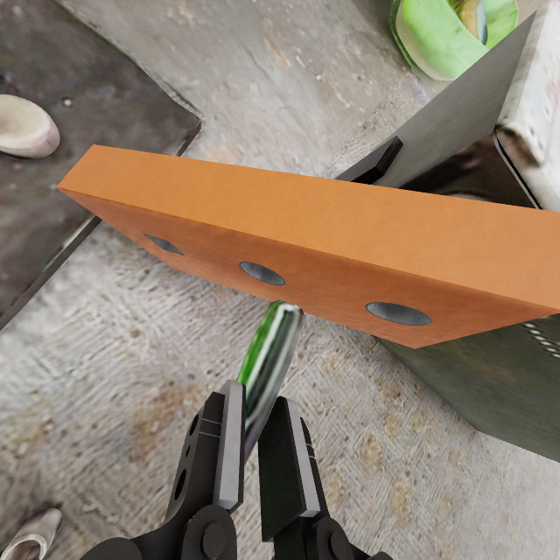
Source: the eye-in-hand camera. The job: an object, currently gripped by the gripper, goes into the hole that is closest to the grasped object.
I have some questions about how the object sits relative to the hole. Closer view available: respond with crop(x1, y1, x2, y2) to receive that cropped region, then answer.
crop(150, 190, 390, 430)
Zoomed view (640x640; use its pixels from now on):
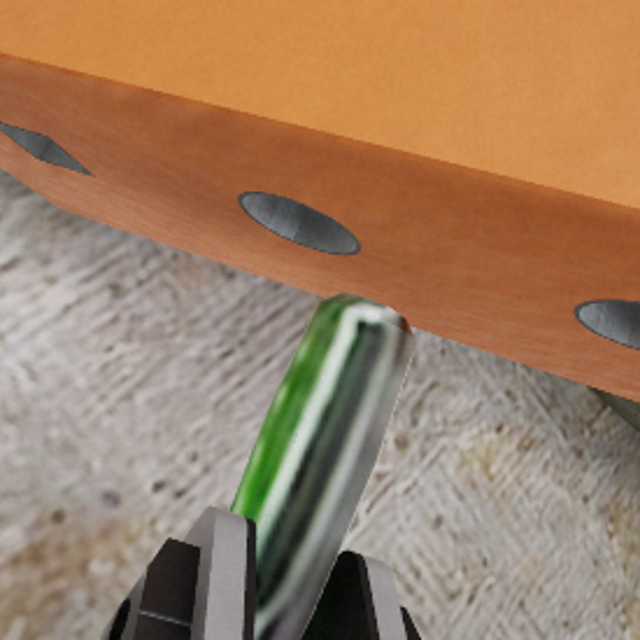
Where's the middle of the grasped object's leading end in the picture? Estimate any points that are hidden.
(372, 308)
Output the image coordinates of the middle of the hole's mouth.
(299, 225)
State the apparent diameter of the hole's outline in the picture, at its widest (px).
123
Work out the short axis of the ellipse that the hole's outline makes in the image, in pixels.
36
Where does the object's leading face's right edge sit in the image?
(414, 326)
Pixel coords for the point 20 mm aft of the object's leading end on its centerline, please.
(331, 413)
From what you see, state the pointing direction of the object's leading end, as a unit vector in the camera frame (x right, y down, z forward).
[0.38, -0.88, 0.29]
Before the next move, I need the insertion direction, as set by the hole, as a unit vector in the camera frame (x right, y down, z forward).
[0.36, -0.88, 0.30]
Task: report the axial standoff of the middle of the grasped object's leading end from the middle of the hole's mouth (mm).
10
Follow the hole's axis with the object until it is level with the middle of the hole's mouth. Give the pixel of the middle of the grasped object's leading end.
(390, 260)
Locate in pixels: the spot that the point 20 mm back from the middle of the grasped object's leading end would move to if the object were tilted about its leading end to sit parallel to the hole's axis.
(333, 414)
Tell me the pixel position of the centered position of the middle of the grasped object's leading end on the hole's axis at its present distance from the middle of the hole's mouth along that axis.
(278, 272)
